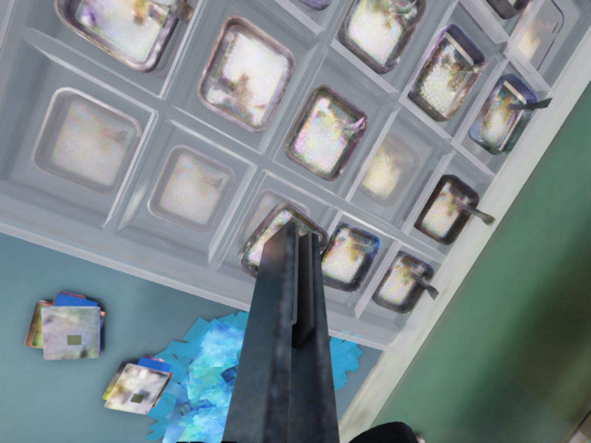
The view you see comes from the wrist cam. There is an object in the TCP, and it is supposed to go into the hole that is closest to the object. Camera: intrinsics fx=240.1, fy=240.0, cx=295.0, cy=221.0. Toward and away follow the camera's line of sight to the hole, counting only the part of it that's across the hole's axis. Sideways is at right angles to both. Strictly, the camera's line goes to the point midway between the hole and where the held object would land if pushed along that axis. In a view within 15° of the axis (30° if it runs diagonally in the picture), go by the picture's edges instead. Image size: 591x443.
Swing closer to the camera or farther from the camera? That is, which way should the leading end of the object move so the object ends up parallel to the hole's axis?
farther

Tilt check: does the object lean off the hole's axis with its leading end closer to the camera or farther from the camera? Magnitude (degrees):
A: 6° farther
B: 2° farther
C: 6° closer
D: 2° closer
C

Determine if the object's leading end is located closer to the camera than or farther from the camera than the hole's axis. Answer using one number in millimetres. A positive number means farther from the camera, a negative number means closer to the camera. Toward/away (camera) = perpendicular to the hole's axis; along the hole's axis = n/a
3.0

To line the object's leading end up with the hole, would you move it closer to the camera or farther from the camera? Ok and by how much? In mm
closer, 3.0 mm

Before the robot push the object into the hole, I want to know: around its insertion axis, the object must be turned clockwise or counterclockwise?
Counterclockwise

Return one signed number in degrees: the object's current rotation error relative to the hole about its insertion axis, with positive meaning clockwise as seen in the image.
11
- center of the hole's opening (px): [279, 238]
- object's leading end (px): [282, 244]
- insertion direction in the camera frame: [-0.25, -0.25, 0.94]
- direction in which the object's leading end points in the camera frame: [-0.30, -0.33, 0.90]
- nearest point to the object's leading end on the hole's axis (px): [280, 240]
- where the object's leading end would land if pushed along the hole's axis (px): [281, 242]
